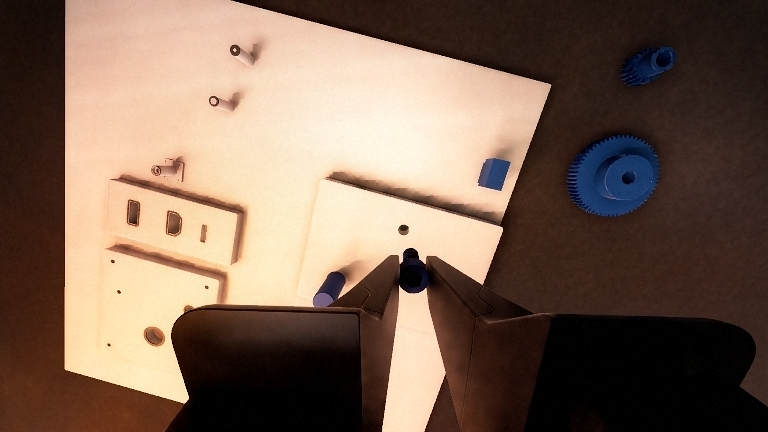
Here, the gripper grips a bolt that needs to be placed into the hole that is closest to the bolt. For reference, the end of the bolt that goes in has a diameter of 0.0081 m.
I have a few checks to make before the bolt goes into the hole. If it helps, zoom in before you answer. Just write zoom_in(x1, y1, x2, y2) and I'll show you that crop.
zoom_in(340, 190, 460, 310)
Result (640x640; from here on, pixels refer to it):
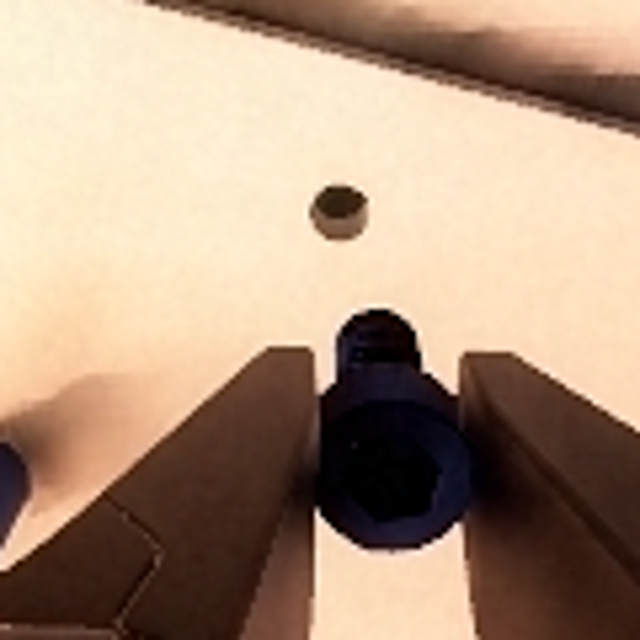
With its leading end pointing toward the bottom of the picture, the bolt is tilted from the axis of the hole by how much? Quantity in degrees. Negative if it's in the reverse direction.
0
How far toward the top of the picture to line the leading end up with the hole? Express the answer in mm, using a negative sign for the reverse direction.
-5.2
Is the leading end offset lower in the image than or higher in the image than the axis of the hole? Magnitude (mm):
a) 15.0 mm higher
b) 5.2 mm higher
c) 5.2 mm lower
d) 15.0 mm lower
b
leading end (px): (376, 346)
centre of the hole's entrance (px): (340, 213)
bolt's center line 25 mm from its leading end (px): (389, 458)
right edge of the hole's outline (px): (370, 213)
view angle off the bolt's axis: 20°
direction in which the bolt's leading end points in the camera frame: [0.06, -0.19, 0.98]
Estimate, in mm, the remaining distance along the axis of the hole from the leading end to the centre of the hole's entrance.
Hard to tell from nearly end-on: roughly 65 to 86 mm. A side view would help.
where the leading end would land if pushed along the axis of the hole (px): (355, 179)
